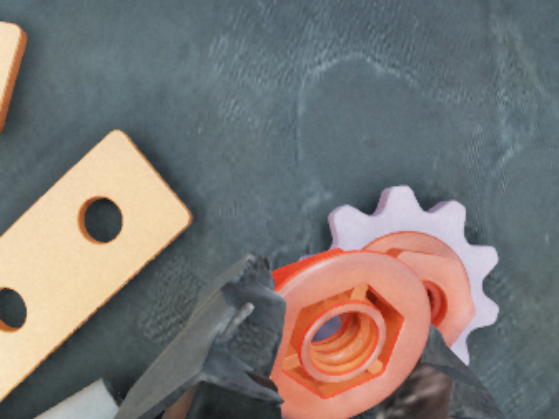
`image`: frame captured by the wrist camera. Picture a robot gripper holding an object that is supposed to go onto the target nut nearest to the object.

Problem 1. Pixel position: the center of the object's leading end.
(317, 312)
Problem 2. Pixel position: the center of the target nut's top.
(421, 307)
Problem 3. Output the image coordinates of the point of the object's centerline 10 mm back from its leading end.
(339, 338)
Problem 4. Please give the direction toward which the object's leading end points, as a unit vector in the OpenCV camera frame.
[-0.40, -0.18, 0.90]
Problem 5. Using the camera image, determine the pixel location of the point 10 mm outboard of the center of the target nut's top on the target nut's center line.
(436, 314)
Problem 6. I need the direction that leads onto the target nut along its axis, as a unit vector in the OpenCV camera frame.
[-0.16, 0.16, 0.97]
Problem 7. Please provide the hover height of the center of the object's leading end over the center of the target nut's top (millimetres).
15.4 mm
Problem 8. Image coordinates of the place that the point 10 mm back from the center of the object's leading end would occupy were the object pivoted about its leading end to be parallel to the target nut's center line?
(325, 321)
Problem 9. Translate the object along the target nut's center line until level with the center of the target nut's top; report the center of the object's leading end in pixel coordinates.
(308, 300)
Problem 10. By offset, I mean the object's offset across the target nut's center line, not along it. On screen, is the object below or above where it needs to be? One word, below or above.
above
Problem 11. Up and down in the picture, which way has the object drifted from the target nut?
Up
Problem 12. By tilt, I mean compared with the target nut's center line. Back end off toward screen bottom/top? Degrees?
Toward screen bottom, 19°
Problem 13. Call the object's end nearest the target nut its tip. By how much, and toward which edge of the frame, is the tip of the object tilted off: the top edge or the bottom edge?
19° toward the top edge
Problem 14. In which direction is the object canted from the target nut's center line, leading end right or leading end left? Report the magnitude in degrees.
left, 15 degrees
